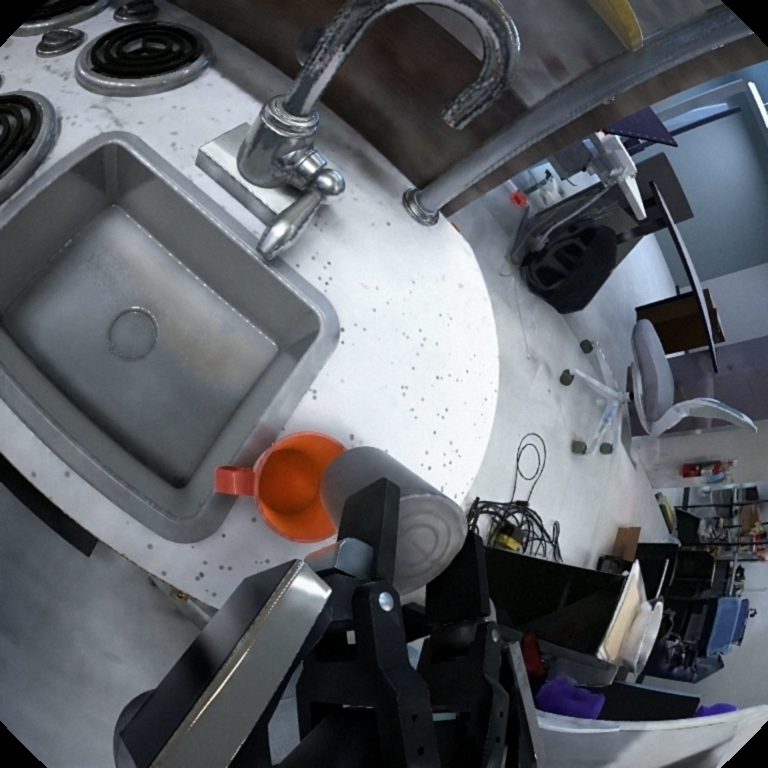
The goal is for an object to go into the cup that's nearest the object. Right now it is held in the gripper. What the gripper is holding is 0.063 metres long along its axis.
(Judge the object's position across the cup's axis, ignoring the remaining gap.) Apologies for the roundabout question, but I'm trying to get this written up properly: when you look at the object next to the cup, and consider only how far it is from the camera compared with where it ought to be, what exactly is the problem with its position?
It's too far from the camera
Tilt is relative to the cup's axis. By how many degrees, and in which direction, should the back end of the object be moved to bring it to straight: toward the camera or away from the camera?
6°, away from the camera
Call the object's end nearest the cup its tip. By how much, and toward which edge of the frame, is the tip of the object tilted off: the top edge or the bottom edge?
18° toward the top edge
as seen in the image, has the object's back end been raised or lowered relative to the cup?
it's been lowered.
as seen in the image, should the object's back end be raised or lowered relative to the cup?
it should be raised.
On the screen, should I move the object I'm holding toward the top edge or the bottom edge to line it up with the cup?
bottom
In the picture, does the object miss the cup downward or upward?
It misses upward in the picture.
